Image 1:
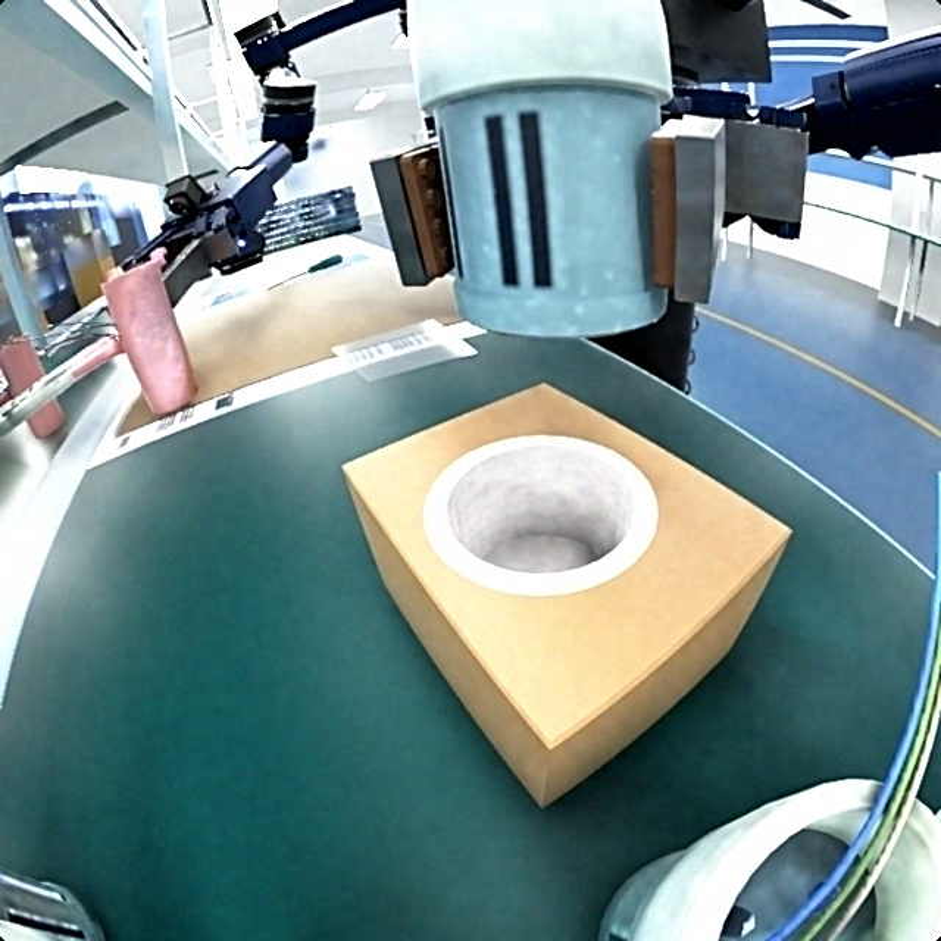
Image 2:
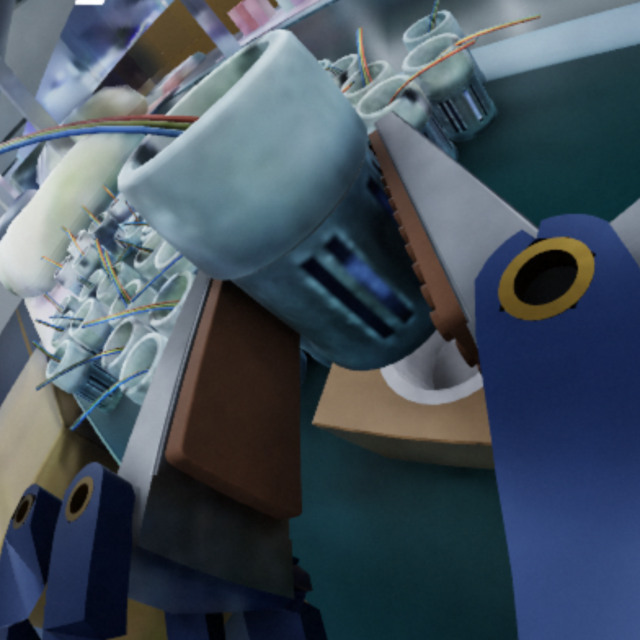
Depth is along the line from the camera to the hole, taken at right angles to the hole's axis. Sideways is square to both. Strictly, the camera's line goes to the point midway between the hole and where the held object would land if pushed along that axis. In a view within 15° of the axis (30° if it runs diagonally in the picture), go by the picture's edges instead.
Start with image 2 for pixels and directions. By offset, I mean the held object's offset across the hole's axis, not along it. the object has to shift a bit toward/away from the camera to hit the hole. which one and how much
away, 9.2 mm
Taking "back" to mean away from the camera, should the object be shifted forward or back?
back
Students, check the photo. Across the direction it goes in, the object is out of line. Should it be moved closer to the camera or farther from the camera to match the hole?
Farther
